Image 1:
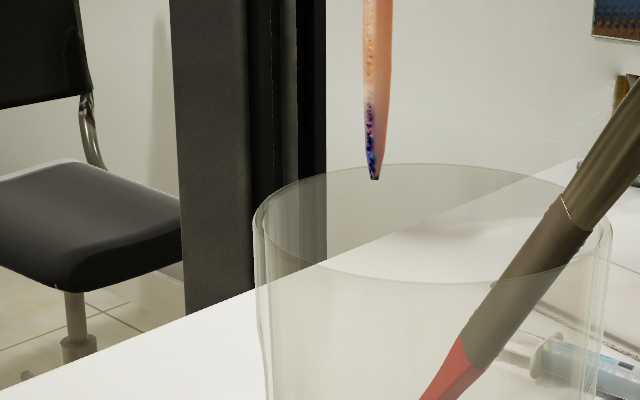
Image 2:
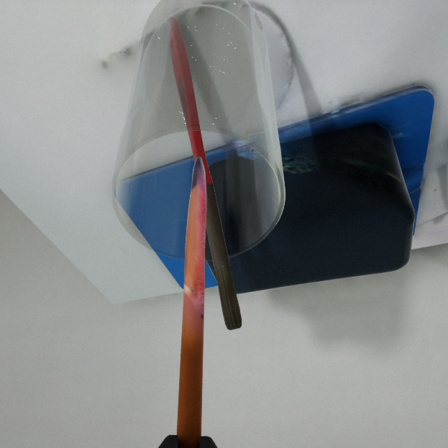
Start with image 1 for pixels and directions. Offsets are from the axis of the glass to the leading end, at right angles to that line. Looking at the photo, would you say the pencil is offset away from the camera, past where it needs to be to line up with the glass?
Yes

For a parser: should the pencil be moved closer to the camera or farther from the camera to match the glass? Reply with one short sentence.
It should be moved closer to the camera.

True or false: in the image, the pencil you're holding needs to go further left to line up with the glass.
False

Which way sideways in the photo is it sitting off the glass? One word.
left

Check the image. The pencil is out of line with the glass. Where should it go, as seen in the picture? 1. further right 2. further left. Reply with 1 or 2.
1
